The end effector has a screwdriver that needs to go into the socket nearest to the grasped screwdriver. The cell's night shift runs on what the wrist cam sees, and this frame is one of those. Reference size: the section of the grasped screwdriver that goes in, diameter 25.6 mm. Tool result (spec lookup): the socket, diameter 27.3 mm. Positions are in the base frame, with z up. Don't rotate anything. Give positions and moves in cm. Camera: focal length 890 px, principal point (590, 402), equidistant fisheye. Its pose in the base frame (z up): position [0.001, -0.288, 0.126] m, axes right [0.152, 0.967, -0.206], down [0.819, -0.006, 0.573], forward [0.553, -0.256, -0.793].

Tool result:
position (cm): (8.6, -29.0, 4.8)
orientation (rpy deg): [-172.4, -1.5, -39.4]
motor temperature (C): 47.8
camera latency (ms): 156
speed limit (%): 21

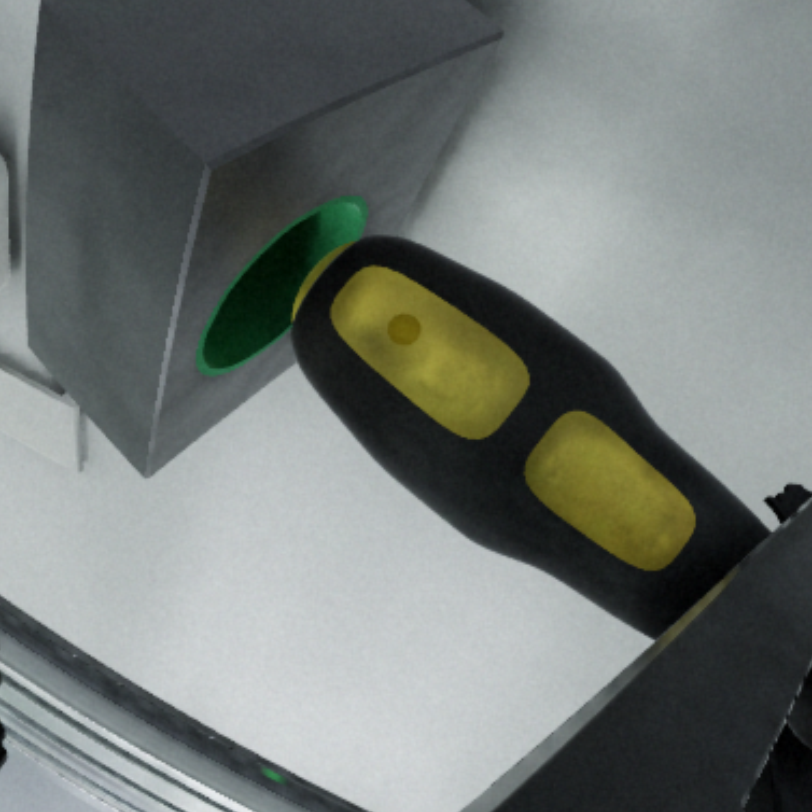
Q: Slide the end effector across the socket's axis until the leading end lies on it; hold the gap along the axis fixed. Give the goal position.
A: (9.1, -29.4, 4.7)

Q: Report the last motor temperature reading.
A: 47.8 C
